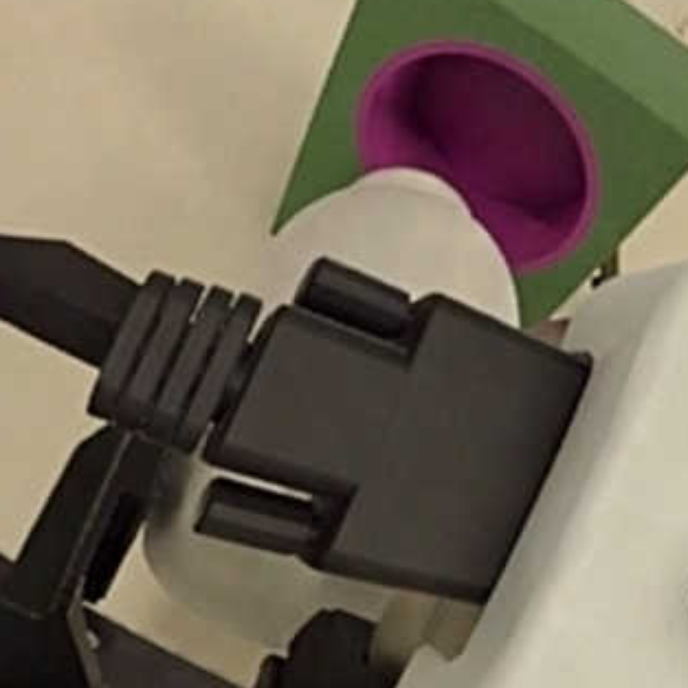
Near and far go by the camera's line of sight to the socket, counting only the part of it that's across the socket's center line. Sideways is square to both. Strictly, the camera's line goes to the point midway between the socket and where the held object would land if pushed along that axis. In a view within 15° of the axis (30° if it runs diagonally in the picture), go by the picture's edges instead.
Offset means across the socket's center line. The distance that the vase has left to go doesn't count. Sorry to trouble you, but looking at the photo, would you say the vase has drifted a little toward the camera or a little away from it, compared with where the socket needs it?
away

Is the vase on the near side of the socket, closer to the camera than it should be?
No

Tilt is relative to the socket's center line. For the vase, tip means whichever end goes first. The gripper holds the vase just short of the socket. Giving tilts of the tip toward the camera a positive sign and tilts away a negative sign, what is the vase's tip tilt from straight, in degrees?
-12.7°

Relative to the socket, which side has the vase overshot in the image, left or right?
Left

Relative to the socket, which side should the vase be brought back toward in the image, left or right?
Right

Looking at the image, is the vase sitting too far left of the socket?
Yes

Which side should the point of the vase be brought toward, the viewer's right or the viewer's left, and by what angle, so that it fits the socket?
The viewer's right, 16.0°
